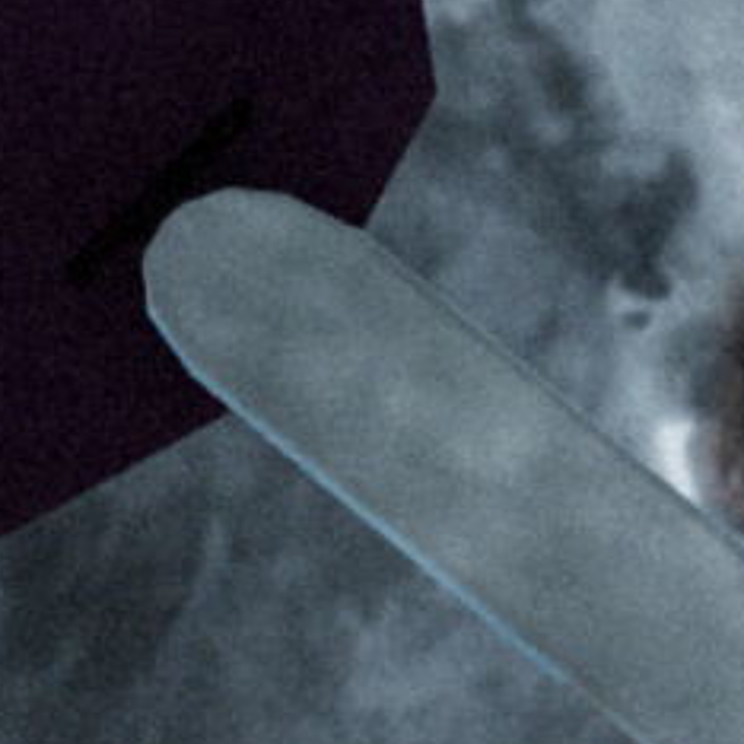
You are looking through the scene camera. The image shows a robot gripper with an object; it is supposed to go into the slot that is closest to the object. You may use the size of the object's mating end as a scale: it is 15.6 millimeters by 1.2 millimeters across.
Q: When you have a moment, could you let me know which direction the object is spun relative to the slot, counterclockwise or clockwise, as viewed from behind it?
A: Clockwise
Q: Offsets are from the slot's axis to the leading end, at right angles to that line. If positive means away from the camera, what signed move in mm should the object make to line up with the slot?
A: -2.1 mm
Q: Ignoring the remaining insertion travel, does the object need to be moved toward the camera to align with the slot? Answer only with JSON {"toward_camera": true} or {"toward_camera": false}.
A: {"toward_camera": true}
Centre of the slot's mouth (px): (161, 192)
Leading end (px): (177, 216)
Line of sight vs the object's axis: 55.4°
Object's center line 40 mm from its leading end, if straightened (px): (643, 595)
